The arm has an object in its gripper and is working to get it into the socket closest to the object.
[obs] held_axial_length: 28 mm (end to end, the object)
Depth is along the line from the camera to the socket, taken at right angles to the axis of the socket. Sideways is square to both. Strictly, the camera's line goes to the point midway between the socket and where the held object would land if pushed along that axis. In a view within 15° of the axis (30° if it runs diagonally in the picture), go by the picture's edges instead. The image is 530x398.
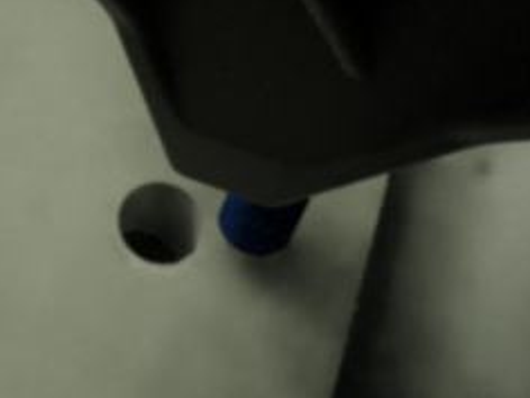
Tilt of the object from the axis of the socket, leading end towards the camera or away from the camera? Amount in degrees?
7° towards

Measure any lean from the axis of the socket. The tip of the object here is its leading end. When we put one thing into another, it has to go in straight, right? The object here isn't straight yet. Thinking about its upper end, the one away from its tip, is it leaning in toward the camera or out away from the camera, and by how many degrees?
Out away from the camera, 7 degrees.
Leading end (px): x=255, y=223
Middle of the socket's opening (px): x=161, y=223
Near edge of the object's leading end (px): x=240, y=252
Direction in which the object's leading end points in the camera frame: [-0.24, 0.38, 0.90]
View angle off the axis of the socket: 24°
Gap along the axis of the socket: 2.7 mm
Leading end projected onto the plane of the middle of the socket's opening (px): x=250, y=232
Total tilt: 7°
